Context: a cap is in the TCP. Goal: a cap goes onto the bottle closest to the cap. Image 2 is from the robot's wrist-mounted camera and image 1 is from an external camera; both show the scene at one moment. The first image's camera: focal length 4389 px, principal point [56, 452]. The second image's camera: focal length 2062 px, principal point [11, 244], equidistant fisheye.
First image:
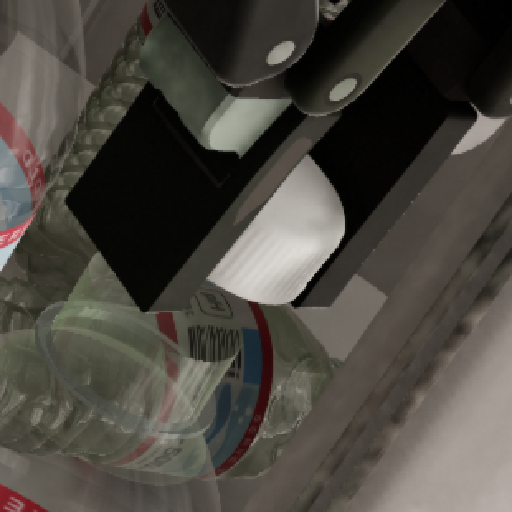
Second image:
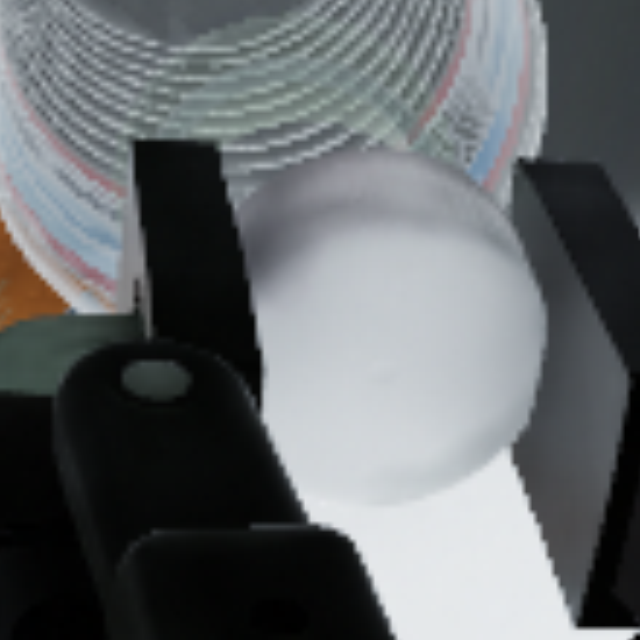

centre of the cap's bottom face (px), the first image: [222, 230]
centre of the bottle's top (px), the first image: [128, 364]
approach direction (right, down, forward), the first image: [-0.46, 0.74, 0.50]
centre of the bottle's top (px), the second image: [292, 208]
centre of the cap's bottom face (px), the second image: [362, 300]
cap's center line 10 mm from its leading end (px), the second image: [381, 365]
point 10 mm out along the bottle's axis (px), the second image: [301, 248]
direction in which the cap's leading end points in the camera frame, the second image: [0.00, -0.47, 0.88]
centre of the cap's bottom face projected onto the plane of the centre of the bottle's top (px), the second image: [333, 200]
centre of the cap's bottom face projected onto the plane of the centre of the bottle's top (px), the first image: [142, 358]
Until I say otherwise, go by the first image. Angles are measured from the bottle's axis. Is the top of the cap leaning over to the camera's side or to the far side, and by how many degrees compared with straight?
To the camera's side, 2 degrees.
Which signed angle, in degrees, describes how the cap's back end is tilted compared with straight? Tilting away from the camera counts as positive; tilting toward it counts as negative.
-2°
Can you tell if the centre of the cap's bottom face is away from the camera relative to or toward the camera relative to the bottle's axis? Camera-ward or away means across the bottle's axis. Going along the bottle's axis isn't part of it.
away
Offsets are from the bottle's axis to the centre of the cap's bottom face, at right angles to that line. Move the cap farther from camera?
No
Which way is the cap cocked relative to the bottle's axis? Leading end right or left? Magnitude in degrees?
left, 7°
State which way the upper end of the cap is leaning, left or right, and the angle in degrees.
Right, 7 degrees
